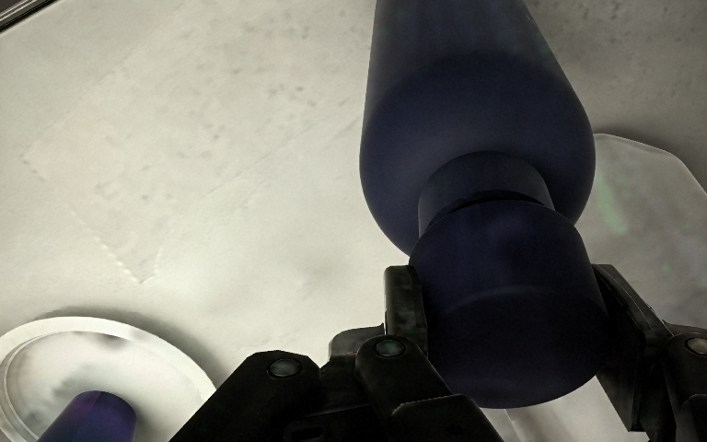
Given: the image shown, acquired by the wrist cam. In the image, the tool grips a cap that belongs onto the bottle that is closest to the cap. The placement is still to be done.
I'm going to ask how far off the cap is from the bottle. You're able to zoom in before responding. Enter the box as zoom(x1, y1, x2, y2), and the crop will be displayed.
zoom(370, 50, 670, 350)
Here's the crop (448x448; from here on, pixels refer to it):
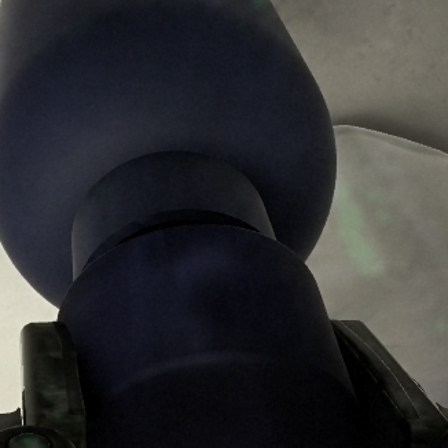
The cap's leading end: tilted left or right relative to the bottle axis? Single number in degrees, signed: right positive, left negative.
0
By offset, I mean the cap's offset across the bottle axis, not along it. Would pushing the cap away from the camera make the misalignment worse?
No
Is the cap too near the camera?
Yes
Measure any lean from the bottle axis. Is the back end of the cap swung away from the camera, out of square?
Yes
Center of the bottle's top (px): (181, 302)
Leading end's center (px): (185, 320)
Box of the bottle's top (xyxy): [74, 208, 290, 385]
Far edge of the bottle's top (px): (197, 384)
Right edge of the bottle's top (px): (291, 282)
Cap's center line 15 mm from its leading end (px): (200, 390)
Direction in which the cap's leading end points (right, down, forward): [0.00, -0.67, 0.74]
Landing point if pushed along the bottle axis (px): (180, 291)
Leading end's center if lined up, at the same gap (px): (187, 331)
